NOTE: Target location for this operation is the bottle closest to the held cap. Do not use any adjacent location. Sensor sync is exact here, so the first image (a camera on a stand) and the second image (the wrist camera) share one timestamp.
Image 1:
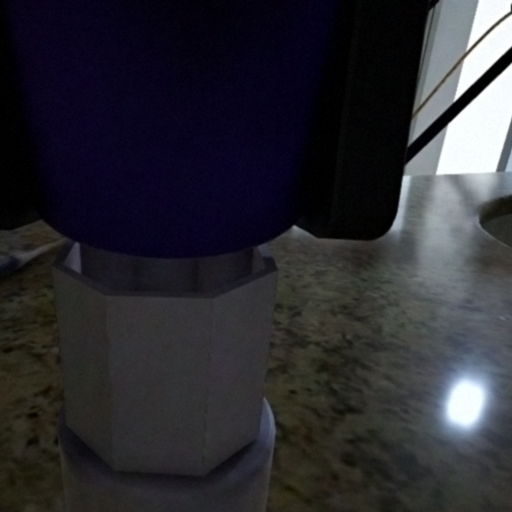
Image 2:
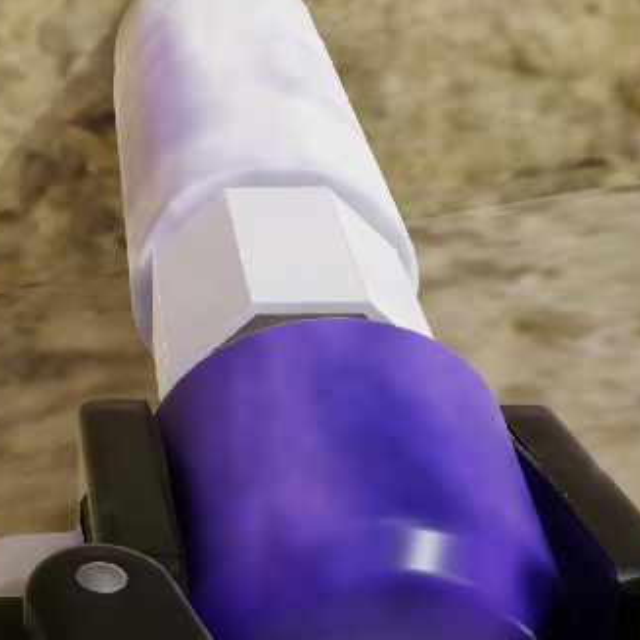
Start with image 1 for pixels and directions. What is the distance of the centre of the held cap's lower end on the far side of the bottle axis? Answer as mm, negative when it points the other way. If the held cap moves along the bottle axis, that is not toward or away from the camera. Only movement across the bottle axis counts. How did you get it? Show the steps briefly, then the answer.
Image 1: leading end at (166, 197), bottle at (165, 250)
Image 2: leading end at (318, 444), bottle at (306, 419)
Let g be the gap along the axis, d the offset away from image 1's camera, and s the offset to the right in image 1
s ≈ 0.1 mm
In image 1 it looks 7.3 mm out along the axis: 0.94 g + 0.35 d = 7.3
In image 2 it looks 2.6 mm out along the axis: 0.58 g - 0.8 d + 0.18 s = 2.6
Solving: g = 7.1 mm, d = 1.9 mm
=> 1.9
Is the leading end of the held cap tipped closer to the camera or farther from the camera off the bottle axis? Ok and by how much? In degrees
Farther, 10 deg
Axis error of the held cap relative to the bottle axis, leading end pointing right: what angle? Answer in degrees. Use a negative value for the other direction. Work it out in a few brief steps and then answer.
Leading end at (166, 197)
20 mm back along its center line: (172, 34)
If it were straight, that would be at (168, 33)
The difference has a component of 4.1 px right
At about 8.59 px/mm, that's 4.1 / 8.59 = 0.5 mm
Its rear end leans asin(0.5 / 20) = 1° that way, so its leading end points left
=> -1
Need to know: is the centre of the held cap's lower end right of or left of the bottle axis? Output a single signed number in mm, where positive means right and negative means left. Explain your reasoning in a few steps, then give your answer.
Leading end at (166, 197), bottle at (165, 250)
Gap along the axis ≈ 7.1 mm
Pushed straight on, it lands at (165, 245)
Its miss has a component of 0.5 px right
Scale that way ≈ 7.05 px/mm
Offset = 0.5 / 7.05 = 0.1 mm
=> 0.1
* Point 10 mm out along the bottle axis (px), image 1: (165, 179)
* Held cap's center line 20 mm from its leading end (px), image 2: (356, 603)
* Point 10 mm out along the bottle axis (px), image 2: (321, 476)
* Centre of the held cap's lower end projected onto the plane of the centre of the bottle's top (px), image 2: (307, 404)
